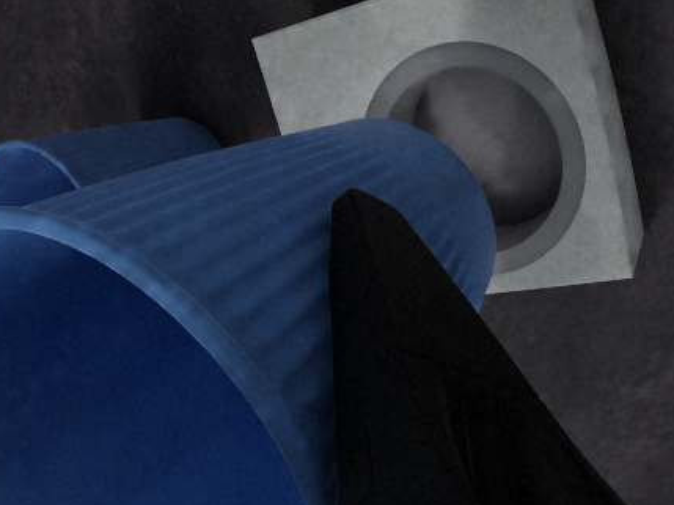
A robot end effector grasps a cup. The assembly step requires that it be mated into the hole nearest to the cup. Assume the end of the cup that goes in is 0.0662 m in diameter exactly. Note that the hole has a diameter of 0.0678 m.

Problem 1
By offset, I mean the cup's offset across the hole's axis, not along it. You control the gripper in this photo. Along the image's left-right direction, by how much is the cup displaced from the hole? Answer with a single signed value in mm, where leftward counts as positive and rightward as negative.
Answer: -4.2 mm
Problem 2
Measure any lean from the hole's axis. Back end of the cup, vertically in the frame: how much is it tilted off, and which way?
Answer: 2°, down
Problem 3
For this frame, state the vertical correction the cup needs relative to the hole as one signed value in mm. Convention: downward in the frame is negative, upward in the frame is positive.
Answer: -5.0 mm
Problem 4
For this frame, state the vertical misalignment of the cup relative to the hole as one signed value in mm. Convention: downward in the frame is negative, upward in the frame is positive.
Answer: +5.0 mm
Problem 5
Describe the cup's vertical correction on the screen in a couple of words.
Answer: Move it down
